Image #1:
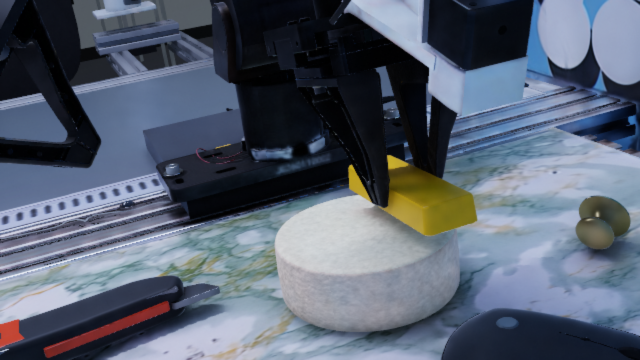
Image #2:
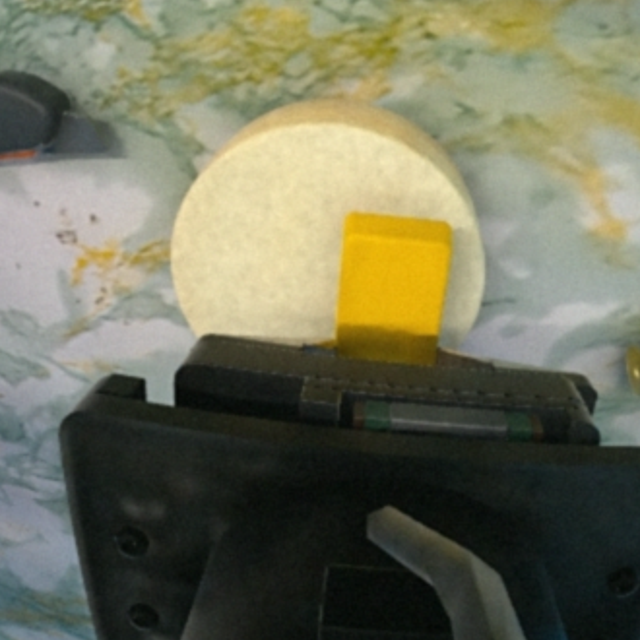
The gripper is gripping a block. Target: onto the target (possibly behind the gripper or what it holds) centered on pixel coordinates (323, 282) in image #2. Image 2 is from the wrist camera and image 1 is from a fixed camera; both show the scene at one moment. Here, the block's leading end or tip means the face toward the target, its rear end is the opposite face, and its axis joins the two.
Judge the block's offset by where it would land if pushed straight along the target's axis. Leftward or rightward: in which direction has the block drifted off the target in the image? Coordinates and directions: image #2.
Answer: Rightward
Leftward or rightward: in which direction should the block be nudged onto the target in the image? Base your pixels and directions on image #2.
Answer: Leftward
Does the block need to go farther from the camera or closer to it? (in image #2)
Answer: Closer to the camera, by 15.8 mm.
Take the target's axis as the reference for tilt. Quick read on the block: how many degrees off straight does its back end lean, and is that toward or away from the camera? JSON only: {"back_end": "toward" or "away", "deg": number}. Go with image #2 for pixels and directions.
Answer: {"back_end": "toward", "deg": 3}
